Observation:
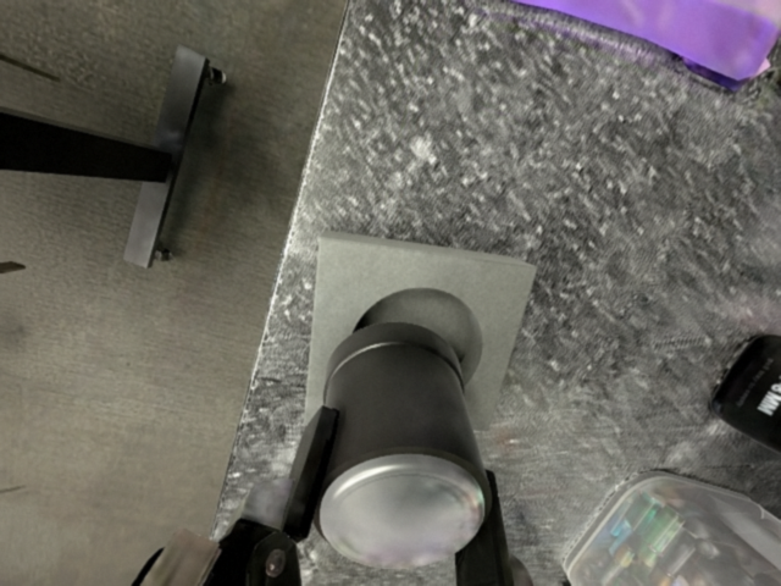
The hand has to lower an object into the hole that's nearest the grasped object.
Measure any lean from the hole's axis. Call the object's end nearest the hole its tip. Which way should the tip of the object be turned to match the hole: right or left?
Left
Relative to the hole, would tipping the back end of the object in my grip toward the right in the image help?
Yes
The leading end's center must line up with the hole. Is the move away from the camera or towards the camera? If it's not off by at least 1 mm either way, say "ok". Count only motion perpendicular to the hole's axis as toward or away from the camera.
Towards
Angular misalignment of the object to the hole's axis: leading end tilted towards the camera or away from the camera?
Towards
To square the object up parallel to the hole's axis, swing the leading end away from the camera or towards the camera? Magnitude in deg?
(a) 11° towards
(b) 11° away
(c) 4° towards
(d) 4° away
d
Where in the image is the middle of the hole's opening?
[417, 353]
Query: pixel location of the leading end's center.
[393, 381]
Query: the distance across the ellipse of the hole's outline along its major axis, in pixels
136
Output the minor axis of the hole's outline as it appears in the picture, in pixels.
119
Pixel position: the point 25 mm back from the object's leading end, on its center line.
[396, 415]
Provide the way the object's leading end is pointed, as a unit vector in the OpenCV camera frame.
[-0.04, -0.39, 0.92]
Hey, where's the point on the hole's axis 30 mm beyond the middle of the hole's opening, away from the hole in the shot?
[429, 383]
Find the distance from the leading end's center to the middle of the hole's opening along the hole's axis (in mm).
10.0
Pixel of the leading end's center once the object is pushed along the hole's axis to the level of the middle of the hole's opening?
[391, 371]
